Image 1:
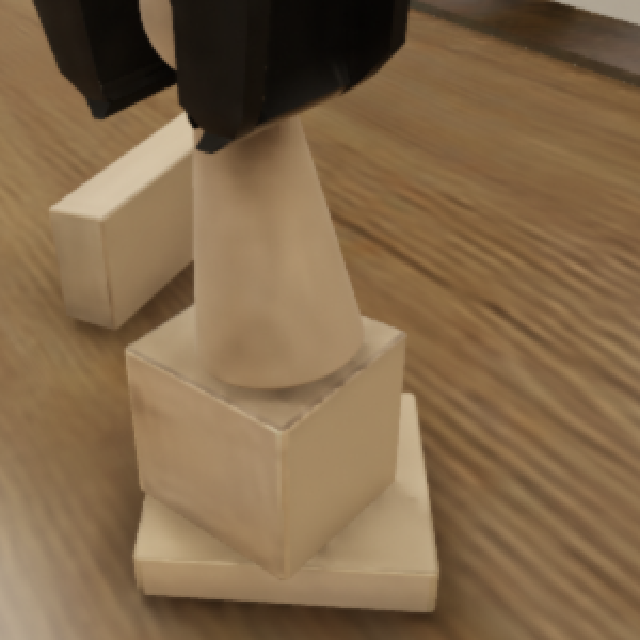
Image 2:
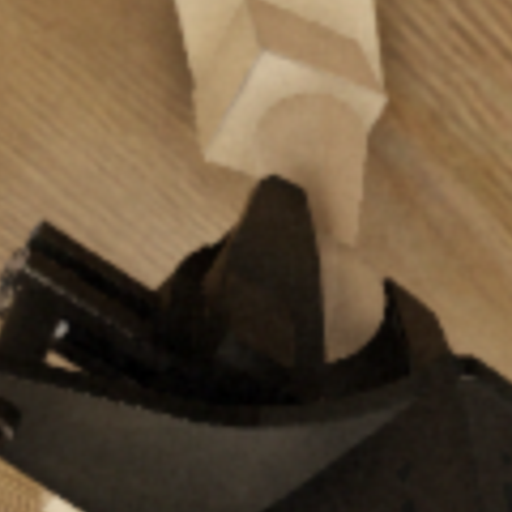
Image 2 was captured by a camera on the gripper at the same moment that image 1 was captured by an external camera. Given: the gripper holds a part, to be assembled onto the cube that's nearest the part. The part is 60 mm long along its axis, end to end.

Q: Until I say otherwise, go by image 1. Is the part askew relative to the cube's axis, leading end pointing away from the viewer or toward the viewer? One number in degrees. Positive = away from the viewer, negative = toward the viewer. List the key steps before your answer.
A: If it were straight, the part would be seen about 55° from end-on
It's seen about 56° from end-on
Its tail end leans 56 - 55 = 1° away from the viewer, so its leading end points toward the viewer
=> -1
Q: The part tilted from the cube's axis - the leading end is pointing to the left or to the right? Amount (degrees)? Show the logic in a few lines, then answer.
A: Leading end at [278, 340]
30 mm back along its center line: [249, 151]
If it were straight, that would be at [275, 150]
The difference has a component of 25.9 px to the left
At about 7.86 px/mm, that's 25.9 / 7.86 = 3.3 mm
Its tail end leans asin(3.3 / 30) = 6° that way, so its leading end points to the right
=> right, 6°
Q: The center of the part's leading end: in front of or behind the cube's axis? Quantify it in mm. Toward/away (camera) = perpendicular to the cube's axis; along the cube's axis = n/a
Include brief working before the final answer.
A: Image 1: leading end at [278, 340], cube at [262, 339]
Image 2: leading end at [309, 142], cube at [295, 130]
Let g be the gap along the axis, d the offset away from image 1's camera, and s the offset to the right in image 1
s ≈ 2.3 mm
In image 1 it looks -0.1 mm out along the axis: 0.82 g + 0.58 d - 0.01 s = -0.1
In image 2 it looks 3.3 mm out along the axis: 0.53 g - 0.85 d + 0.05 s = 3.3
Solving: g = 1.8 mm, d = -2.6 mm
=> in front, 2.6 mm
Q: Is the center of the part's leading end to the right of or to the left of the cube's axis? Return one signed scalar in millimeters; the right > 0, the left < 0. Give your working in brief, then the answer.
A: Leading end at [278, 340], cube at [262, 339]
Gap along the axis ≈ 1.7 mm
Pushed straight on, it lands at [278, 350]
Its miss has a component of 15.5 px to the right
Scale that way ≈ 6.86 px/mm
Offset = 15.5 / 6.86 = 2.3 mm
=> 2.3
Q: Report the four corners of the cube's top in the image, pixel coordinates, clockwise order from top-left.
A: [120, 347], [246, 267], [410, 331], [283, 432]
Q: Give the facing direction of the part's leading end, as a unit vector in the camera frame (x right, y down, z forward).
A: [0.23, 0.82, 0.52]
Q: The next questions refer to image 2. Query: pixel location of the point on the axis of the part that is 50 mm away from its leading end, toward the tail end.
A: [323, 299]
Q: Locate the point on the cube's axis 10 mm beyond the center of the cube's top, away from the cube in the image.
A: [302, 154]
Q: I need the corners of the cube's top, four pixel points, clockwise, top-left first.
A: [262, 45], [391, 99], [323, 205], [199, 159]
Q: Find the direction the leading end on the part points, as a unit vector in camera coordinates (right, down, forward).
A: [0.09, -0.50, 0.86]
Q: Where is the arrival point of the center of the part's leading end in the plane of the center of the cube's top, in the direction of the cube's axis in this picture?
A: [307, 137]
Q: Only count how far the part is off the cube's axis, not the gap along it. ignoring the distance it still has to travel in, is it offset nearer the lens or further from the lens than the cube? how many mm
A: further from the lens, 2.8 mm
